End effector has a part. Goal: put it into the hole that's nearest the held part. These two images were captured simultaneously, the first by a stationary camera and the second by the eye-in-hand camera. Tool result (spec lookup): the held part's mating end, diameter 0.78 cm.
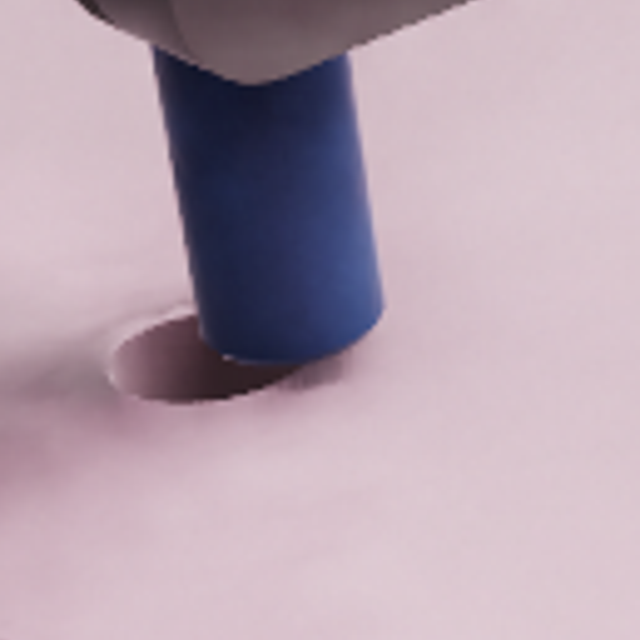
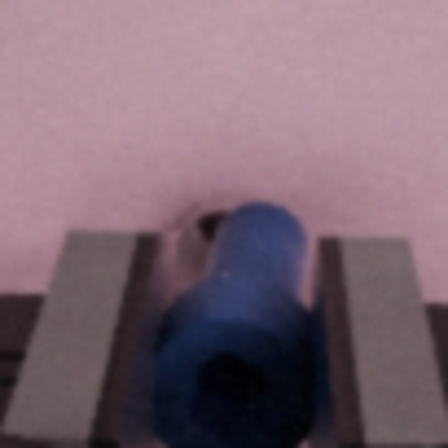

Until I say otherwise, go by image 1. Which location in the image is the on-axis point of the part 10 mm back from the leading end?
[258, 102]
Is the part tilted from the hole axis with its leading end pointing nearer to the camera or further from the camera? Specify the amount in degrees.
Further, 2 degrees
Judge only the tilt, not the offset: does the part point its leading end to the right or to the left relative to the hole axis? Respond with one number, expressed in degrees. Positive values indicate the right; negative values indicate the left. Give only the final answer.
2
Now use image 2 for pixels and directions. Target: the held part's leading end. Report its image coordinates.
[261, 244]
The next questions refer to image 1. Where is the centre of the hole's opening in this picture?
[209, 352]
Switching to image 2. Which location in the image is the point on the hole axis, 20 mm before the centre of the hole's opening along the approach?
[195, 364]
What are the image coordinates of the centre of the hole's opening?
[224, 262]
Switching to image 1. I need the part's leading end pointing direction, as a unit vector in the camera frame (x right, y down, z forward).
[0.16, 0.85, 0.50]
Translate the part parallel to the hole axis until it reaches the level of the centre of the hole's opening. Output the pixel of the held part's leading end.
[297, 352]
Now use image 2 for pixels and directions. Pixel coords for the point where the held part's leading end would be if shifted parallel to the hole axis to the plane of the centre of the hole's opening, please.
[262, 238]
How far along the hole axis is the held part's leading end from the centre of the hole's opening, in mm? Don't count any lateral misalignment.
1.2 mm
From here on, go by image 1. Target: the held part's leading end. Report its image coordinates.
[293, 325]
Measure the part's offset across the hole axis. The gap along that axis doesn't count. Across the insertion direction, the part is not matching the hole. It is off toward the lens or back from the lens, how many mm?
Toward the lens, 1.2 mm.
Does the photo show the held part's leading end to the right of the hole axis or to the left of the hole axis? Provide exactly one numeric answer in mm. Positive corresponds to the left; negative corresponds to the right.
-3.6
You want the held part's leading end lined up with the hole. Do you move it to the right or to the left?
Left
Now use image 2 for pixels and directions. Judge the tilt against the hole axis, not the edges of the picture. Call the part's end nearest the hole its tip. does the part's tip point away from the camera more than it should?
no
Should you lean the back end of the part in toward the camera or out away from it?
toward
